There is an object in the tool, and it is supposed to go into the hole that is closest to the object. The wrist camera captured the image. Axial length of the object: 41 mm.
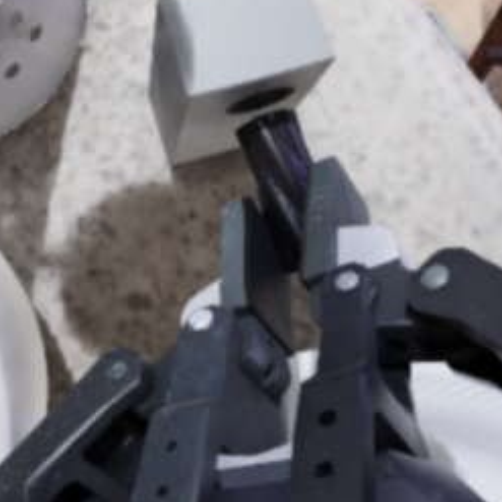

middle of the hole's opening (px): (260, 101)
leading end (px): (264, 118)
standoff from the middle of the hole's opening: 0.43 cm
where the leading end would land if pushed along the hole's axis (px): (259, 103)
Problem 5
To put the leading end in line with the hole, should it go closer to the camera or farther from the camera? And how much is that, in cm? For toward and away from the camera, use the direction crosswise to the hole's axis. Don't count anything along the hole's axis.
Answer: Hard to tell from this view: somewhere between 0.50 cm closer and 0.50 cm farther. A closer look or another angle would help.
